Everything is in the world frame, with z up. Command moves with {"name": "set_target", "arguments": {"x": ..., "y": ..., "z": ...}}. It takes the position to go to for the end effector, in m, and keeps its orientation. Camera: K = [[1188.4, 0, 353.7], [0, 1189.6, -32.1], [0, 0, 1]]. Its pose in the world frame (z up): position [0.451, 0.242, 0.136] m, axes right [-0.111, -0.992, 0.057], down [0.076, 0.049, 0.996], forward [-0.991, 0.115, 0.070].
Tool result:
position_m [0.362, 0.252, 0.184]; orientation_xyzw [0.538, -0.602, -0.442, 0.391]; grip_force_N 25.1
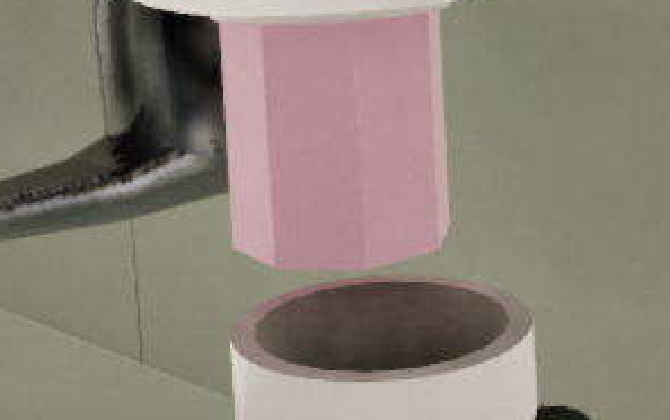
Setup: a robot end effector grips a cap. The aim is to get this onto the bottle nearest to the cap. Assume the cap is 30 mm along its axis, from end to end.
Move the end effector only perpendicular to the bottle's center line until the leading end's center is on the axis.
{"name": "set_target", "arguments": {"x": 0.355, "y": 0.256, "z": 0.184}}

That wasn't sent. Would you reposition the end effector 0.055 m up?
{"name": "set_target", "arguments": {"x": 0.362, "y": 0.252, "z": 0.239}}
